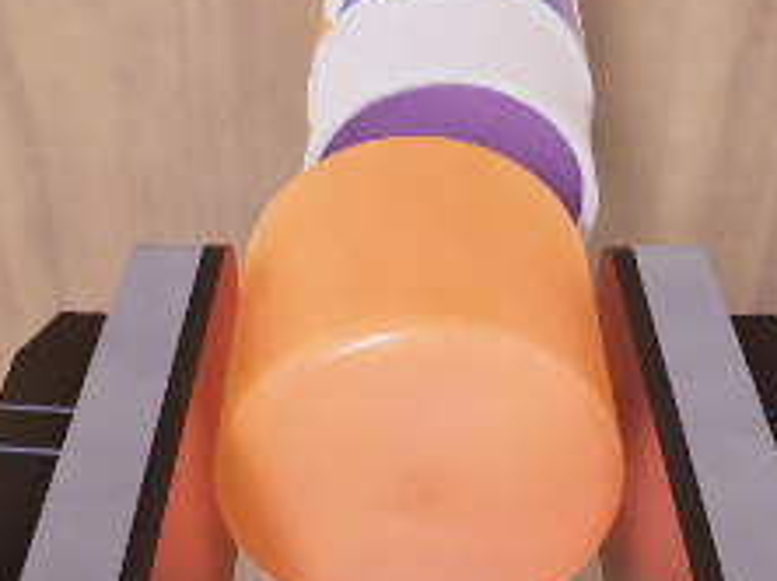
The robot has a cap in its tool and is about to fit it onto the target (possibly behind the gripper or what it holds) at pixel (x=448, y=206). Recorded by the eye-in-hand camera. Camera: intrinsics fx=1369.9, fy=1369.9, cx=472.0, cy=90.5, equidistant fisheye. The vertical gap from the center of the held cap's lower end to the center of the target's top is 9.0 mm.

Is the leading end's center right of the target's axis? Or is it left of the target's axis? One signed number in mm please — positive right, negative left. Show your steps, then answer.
Leading end at (415, 291), target at (448, 206)
Gap along the axis ≈ 9.0 mm
Pushed straight on, it lands at (418, 228)
Its miss has a component of 29.5 px left
Scale that way ≈ 11.99 px/mm
Offset = 29.5 / 11.99 = 2.5 mm
So: -2.5

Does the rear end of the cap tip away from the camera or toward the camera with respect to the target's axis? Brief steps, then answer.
If it were straight, the cap would be seen about 36° from end-on
It's seen about 32° from end-on
Its rear end leans 36 - 32 = 4° toward the camera, so its leading end points away from the camera
So: toward

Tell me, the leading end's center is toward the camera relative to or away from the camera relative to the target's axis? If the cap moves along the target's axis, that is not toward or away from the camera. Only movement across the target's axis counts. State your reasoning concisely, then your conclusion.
Leading end at (415, 291), target at (448, 206)
Gap along the axis ≈ 9.0 mm
Pushed straight on, it lands at (418, 228)
Its miss has a component of 22.8 px away from the camera
Scale that way ≈ 10.04 px/mm
Offset = 22.8 / 10.04 = 2.3 mm
So: away
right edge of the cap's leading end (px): (587, 292)
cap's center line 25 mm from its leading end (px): (419, 499)
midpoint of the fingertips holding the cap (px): (417, 407)
